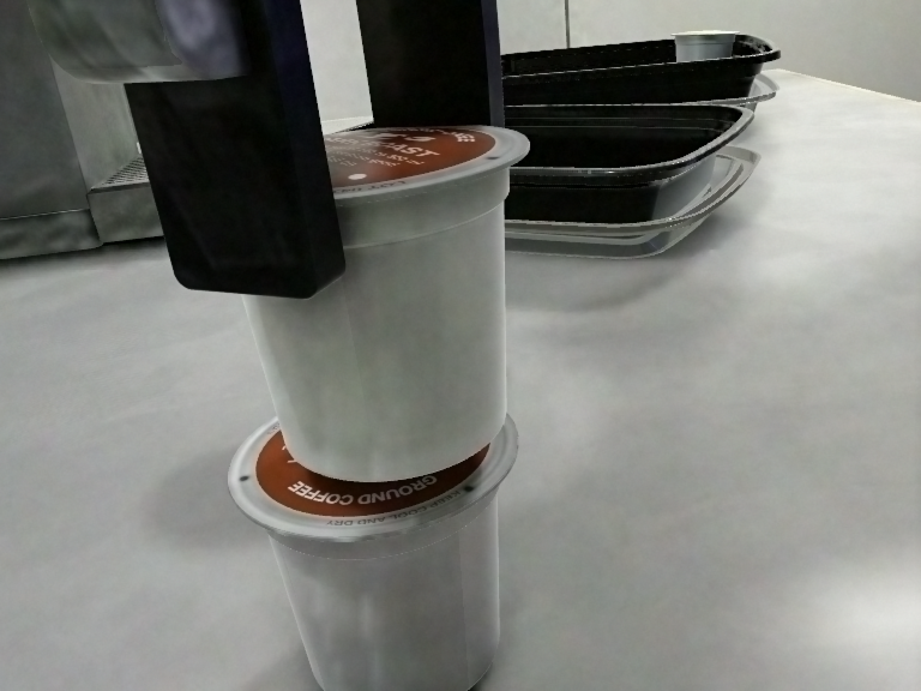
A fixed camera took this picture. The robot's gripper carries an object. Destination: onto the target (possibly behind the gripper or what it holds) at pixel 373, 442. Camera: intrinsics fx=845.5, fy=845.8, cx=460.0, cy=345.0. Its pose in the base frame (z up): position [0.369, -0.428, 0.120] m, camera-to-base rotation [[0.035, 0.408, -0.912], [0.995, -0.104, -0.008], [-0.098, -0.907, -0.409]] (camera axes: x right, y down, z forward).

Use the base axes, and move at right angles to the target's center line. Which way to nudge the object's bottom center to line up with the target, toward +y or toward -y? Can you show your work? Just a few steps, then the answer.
Move to the right ≈ -4.5 mm, along [-0.12, 0.99, 0.00]
Move away from the viewer ≈ 4.3 mm, along [-0.99, -0.12, 0.00]
y: -4.5 × 0.99 + 4.3 × -0.12 = -5.0 mm
Answer: -y
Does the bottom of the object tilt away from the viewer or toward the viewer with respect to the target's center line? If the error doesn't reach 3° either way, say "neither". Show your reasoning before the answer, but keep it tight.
If it were straight, the object would be seen about 61° from end-on
It's seen about 62° from end-on
Its back end leans 62 - 61 = 1° away from the viewer, so its bottom points toward the viewer
Answer: neither
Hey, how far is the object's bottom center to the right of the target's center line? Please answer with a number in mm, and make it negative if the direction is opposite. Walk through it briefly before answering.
Bottom at [396, 423], target at [373, 442]
Gap along the axis ≈ 5.2 mm
Pushed straight on, it lands at [400, 450]
Its miss has a component of 26.1 px to the right
Scale that way ≈ 5.84 px/mm
Offset = 26.1 / 5.84 = 4.5 mm
Answer: 4.5
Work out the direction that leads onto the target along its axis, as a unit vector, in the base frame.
[0.00, 0.00, -1.00]
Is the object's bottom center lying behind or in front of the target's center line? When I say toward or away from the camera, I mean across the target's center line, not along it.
in front
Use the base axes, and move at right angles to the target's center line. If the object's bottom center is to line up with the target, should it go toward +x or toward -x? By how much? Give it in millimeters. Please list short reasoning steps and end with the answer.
Move to the right ≈ -4.5 mm, along [-0.12, 0.99, 0.00]
Move away from the viewer ≈ 4.3 mm, along [-0.99, -0.12, 0.00]
x: -4.5 × -0.12 + 4.3 × -0.99 = -3.7 mm
Answer: -x, 3.7 mm
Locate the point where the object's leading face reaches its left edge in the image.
[285, 442]
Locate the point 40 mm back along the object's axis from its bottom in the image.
[361, 188]
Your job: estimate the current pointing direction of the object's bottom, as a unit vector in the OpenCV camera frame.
[0.10, 0.91, 0.40]
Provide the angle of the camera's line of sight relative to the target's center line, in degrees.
60°
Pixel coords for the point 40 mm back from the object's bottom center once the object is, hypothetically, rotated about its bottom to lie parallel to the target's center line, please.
[362, 188]
